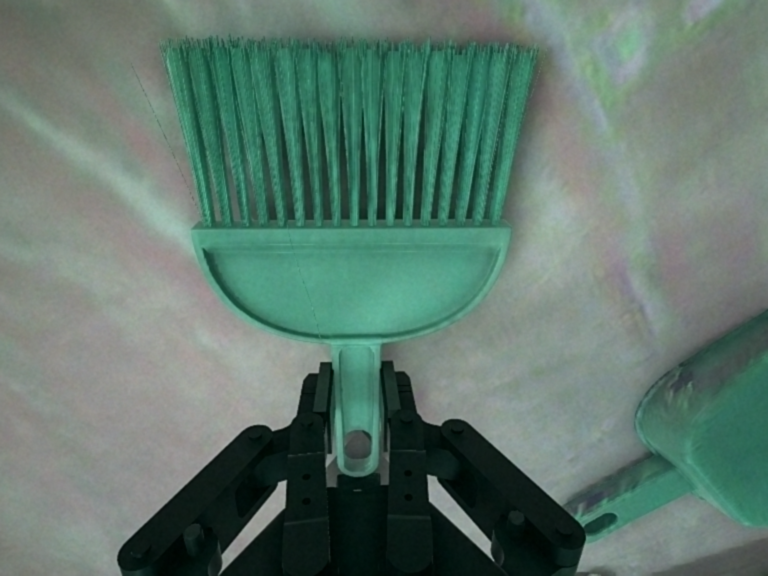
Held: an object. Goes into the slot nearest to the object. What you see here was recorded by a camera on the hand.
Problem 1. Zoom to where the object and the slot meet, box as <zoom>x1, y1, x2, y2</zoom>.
<zoom>270, 350, 430, 510</zoom>
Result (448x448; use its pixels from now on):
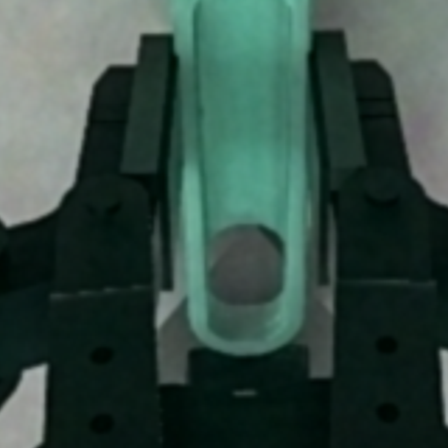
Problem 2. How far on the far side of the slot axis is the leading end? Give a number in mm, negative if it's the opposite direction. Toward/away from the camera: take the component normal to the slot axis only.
5.1
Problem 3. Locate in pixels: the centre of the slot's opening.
(248, 368)
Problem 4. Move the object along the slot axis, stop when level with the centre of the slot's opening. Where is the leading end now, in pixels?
(247, 345)
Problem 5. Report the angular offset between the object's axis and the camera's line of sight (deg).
42°
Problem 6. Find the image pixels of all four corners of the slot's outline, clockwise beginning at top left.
(187, 347), (309, 344), (310, 389), (184, 393)
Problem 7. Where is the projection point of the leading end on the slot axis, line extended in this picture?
(247, 361)
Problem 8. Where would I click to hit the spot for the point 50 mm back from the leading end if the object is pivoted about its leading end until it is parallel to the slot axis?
(236, 128)
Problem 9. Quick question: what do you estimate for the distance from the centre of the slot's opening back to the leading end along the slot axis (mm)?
1.8 mm
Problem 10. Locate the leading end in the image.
(247, 338)
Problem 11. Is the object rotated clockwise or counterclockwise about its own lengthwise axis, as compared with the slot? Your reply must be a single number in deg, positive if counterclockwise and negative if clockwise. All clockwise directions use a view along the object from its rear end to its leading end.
2
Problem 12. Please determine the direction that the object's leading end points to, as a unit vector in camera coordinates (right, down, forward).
[-0.01, 0.90, 0.44]
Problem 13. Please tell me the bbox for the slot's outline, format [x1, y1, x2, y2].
[184, 344, 310, 393]
